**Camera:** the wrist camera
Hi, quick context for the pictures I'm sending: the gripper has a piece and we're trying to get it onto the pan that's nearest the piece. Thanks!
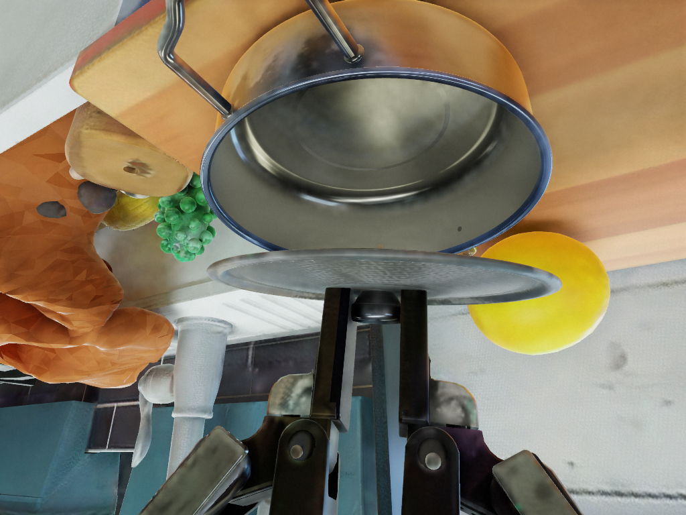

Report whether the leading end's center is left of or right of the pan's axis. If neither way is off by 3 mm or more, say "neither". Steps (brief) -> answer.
Leading end at (378, 280), pan at (372, 204)
Gap along the axis ≈ 20.5 mm
Pushed straight on, it lands at (376, 220)
Its miss has a component of 3.4 px right
Scale that way ≈ 3.23 px/mm
Offset = 3.4 / 3.23 = 1.1 mm
=> neither
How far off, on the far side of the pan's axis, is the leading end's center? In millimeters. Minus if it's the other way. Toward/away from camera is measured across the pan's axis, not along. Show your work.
Leading end at (378, 280), pan at (372, 204)
Gap along the axis ≈ 20.5 mm
Pushed straight on, it lands at (376, 220)
Its miss has a component of 16.9 px away from the camera
Scale that way ≈ 1.63 px/mm
Offset = 16.9 / 1.63 = 10.4 mm
=> 10.4
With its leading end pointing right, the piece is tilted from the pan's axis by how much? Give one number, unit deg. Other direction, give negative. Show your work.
Leading end at (378, 280)
10 mm back along its center line: (377, 313)
If it were straight, that would be at (379, 312)
The difference has a component of 2.3 px left
At about 3.41 px/mm, that's 2.3 / 3.41 = 0.7 mm
Its tail end leans asin(0.7 / 10) = 4° that way, so its leading end points right
=> 4
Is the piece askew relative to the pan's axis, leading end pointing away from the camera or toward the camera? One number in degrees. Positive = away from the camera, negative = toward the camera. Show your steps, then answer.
If it were straight, the piece would be seen about 69° from end-on
It's seen about 82° from end-on
Its tail end leans 82 - 69 = 13° away from the camera, so its leading end points toward the camera
=> -13
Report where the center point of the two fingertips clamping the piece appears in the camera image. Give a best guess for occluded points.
(377, 296)
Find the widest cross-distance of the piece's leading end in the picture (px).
353
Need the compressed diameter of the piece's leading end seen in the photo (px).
55
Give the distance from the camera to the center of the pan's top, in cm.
13.1 cm
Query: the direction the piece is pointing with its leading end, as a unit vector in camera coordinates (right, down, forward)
[0.05, -0.98, 0.19]
